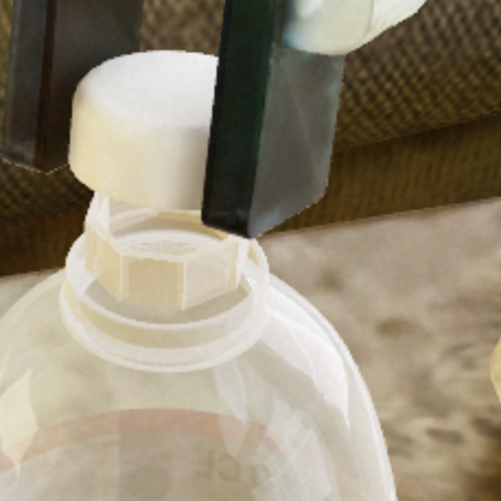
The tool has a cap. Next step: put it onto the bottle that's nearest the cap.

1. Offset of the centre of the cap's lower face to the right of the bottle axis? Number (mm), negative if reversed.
0.5

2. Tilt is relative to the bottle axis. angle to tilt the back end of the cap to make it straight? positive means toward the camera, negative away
+11°

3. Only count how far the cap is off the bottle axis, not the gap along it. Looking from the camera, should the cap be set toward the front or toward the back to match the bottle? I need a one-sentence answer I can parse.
It should be set toward the front.

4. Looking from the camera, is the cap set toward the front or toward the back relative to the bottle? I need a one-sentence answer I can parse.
It is set toward the back.

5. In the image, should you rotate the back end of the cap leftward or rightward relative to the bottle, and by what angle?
Leftward, 2°
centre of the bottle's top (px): [167, 212]
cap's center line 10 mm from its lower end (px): [177, 94]
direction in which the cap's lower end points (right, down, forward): [-0.05, 0.90, 0.43]
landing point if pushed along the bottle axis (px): [171, 201]
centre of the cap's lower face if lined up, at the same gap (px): [168, 176]
